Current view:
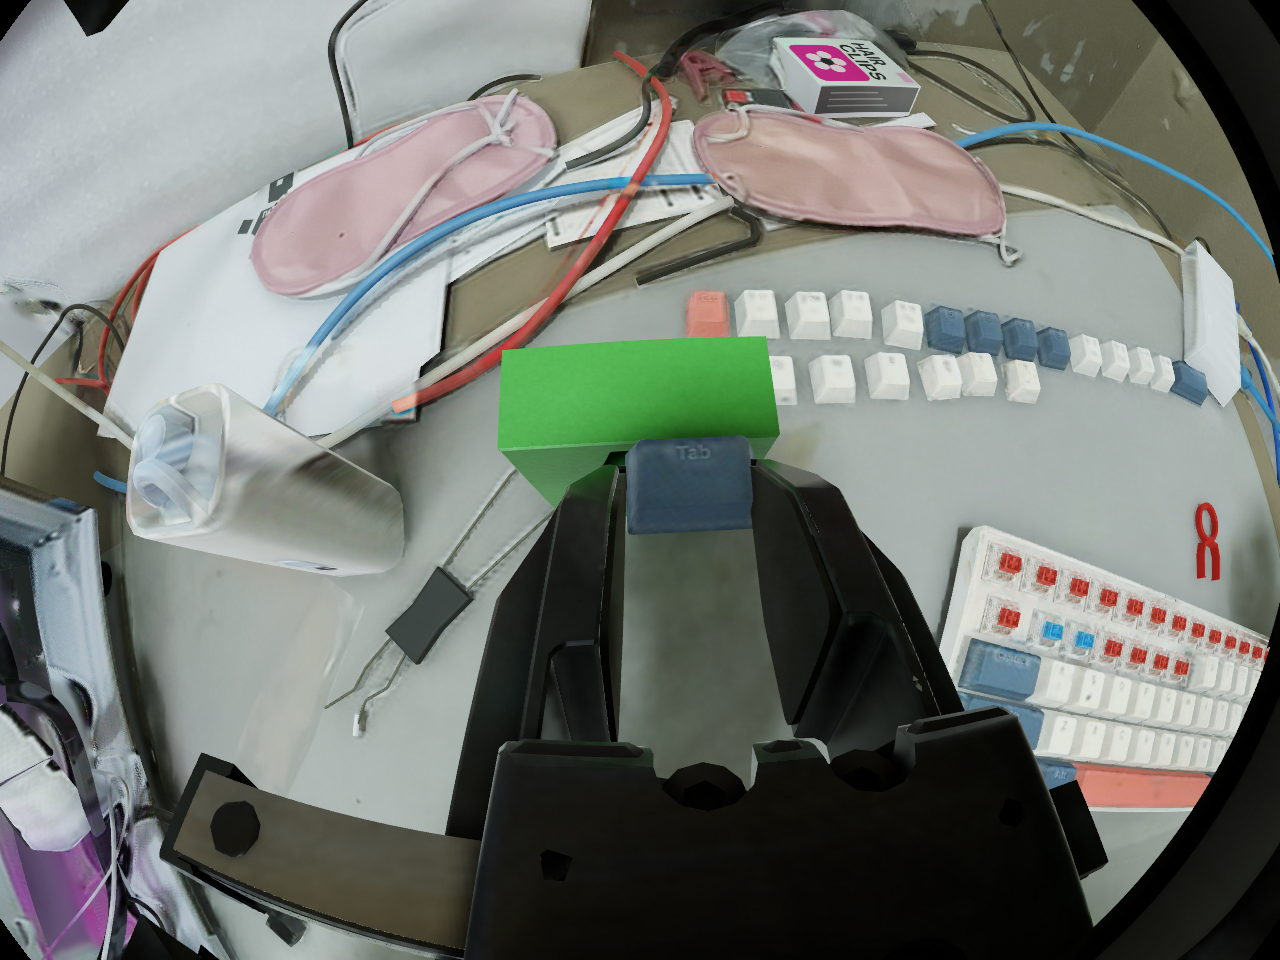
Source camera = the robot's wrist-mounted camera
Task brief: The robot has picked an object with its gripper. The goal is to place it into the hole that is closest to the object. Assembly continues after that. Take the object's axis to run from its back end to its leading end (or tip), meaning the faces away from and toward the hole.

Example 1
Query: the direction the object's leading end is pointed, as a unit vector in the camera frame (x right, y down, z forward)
[-0.04, -0.95, 0.31]
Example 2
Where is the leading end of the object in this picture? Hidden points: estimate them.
(690,441)
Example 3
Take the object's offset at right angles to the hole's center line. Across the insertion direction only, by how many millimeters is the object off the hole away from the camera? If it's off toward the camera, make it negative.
-13.5 mm
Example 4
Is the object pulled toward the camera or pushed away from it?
pulled
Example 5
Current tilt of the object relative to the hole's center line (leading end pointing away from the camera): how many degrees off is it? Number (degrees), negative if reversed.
+4
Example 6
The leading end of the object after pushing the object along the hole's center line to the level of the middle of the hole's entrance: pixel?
(690,436)
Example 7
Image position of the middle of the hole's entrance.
(665,456)
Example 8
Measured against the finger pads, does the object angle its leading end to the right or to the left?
left
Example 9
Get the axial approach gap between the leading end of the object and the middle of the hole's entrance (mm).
1.1
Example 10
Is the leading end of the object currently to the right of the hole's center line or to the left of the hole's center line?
right
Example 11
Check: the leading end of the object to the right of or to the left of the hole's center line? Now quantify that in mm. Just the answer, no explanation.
5.8 mm right
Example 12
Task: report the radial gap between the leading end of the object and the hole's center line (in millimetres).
14.7
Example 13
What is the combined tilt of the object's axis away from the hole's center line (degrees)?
4
